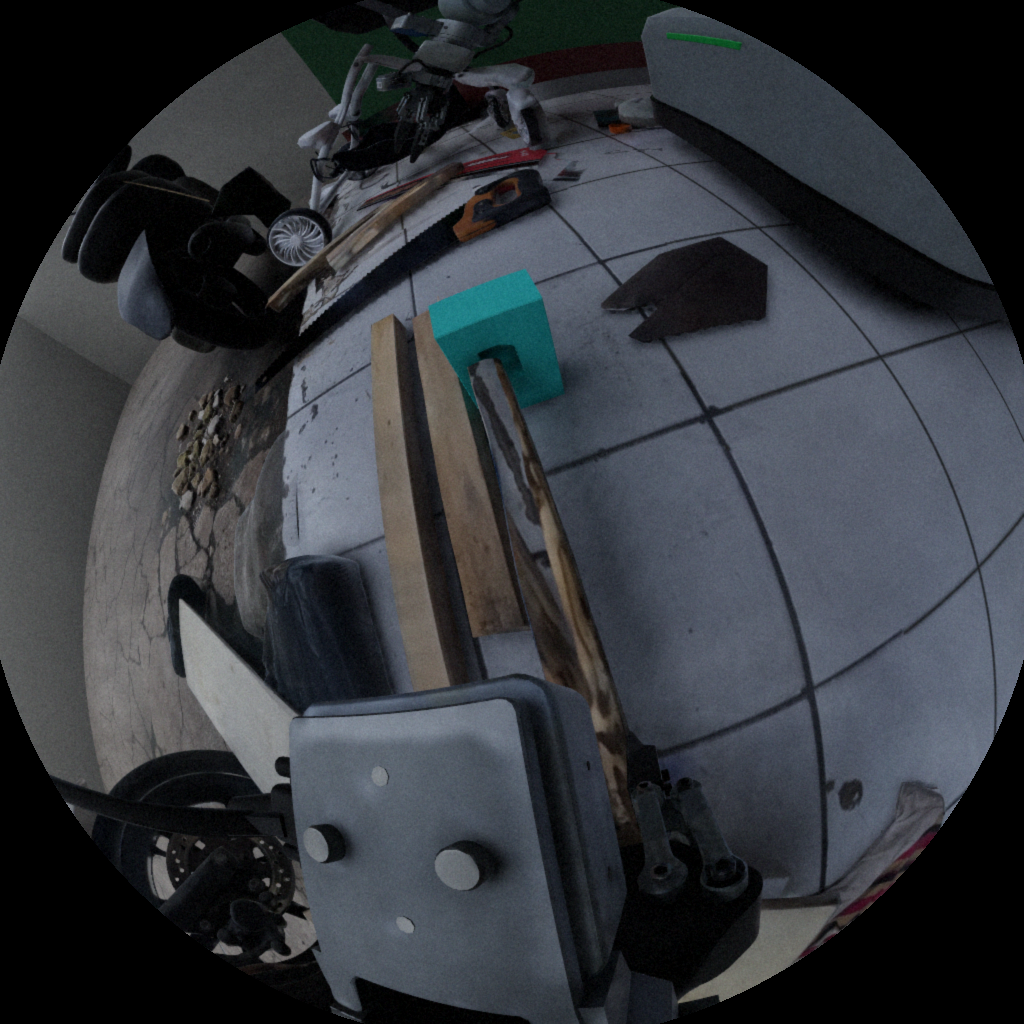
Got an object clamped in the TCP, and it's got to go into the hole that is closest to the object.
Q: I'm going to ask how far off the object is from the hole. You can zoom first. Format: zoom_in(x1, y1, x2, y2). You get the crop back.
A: zoom_in(350, 310, 620, 580)
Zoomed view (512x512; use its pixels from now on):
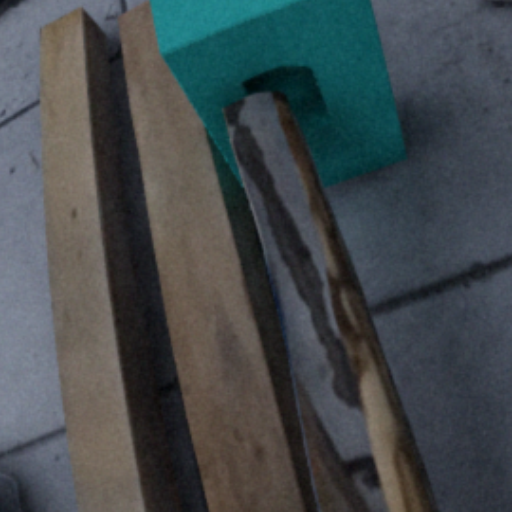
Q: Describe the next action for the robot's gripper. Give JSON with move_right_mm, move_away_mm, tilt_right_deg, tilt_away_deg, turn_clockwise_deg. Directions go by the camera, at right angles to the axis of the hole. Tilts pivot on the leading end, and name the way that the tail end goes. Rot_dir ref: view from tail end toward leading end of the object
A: {"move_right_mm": 9.4, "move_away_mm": -0.5, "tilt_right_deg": 0, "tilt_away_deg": -3, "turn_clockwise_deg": 0}
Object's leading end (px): (264, 123)
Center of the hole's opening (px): (287, 104)
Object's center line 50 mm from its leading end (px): (304, 247)
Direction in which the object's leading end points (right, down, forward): [-0.27, -0.91, 0.31]
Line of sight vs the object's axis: 51°
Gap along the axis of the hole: 5 mm
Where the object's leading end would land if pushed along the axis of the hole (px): (261, 113)
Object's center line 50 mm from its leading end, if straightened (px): (301, 243)
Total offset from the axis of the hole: 9 mm
